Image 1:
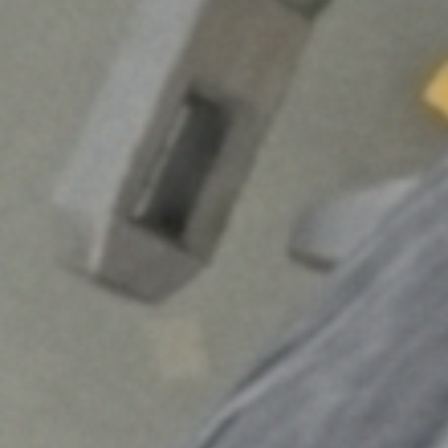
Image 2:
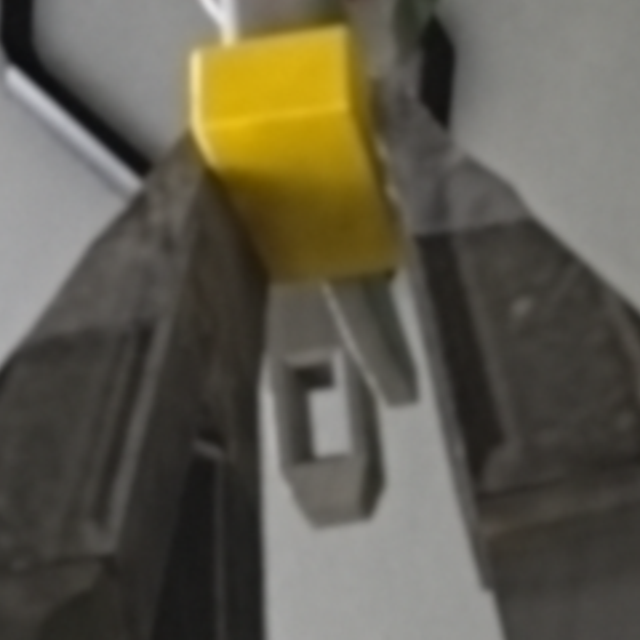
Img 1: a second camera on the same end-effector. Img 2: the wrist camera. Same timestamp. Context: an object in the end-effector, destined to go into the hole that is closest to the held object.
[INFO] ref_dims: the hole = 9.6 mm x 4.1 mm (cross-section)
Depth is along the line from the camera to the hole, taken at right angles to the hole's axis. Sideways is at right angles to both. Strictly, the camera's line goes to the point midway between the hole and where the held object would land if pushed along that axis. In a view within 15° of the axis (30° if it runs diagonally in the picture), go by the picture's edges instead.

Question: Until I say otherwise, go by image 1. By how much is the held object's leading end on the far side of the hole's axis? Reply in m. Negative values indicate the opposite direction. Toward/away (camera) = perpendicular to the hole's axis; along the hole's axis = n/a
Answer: 0.0080

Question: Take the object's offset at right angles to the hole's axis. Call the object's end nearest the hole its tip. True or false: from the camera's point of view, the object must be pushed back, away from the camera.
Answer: False

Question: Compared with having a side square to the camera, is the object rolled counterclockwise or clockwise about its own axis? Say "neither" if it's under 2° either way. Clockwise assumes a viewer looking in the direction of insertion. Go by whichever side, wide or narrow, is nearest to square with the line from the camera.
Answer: clockwise

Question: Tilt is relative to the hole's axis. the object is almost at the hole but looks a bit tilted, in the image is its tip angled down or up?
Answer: its tip is angled down.

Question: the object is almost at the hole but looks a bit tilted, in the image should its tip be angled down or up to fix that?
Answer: its tip should be angled up.
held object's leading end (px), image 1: x=306, y=238
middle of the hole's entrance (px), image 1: x=193, y=164
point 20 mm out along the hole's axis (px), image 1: x=352, y=186
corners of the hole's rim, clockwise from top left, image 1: x=196, y=83, x=247, y=112, x=189, y=244, x=136, y=217
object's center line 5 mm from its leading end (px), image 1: x=350, y=235
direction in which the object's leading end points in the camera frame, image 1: [-0.57, 0.06, 0.82]
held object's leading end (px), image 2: x=402, y=390
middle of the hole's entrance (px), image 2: x=316, y=405
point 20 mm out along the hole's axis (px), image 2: x=263, y=323
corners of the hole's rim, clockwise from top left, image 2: x=287, y=361, x=334, y=352, x=345, y=451, x=297, y=459
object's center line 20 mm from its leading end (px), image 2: x=354, y=275
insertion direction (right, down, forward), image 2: [0.10, 0.36, 0.93]
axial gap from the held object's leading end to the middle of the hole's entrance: 0.0032 m
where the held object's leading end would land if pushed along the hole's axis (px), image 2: x=408, y=403
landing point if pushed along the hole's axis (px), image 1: x=282, y=234

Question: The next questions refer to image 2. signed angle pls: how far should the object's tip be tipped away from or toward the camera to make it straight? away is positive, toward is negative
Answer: +8°

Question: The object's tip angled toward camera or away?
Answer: toward

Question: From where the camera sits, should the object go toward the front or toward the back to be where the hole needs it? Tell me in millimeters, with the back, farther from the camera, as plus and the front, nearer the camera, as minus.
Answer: +4.6 mm

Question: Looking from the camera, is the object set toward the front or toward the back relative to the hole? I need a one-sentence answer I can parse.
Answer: It is set toward the front.
